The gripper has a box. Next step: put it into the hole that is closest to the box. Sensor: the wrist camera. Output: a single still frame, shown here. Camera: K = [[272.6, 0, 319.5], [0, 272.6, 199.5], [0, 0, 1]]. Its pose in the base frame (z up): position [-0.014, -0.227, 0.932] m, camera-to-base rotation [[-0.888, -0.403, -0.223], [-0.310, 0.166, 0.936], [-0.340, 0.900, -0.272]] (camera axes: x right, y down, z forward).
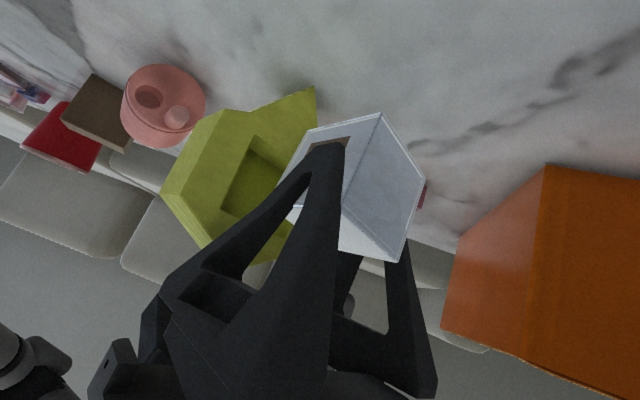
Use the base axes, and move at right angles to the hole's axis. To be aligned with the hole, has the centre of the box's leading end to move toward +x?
Yes
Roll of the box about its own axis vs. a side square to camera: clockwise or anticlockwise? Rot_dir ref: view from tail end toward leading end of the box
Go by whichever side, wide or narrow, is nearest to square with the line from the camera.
Clockwise
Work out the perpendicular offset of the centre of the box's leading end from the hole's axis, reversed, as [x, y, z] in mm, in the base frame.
[5.8, -3.1, 3.0]
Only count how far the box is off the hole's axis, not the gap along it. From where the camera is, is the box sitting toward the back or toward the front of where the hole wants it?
back
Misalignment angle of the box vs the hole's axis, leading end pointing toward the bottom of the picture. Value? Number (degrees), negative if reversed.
1
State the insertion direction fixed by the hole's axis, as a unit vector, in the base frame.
[0.47, 0.88, 0.00]
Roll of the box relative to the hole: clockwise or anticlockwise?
Clockwise
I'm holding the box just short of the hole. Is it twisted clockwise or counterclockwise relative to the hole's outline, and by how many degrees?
Clockwise, 7 degrees.
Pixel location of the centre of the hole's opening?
(270,189)
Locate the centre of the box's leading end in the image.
(316,190)
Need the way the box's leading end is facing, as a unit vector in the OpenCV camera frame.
[-0.68, -0.03, 0.73]
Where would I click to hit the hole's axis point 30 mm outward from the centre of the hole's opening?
(304,190)
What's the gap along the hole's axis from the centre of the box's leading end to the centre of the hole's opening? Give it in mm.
30.5 mm
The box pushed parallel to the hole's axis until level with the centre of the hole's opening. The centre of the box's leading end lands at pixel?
(280,189)
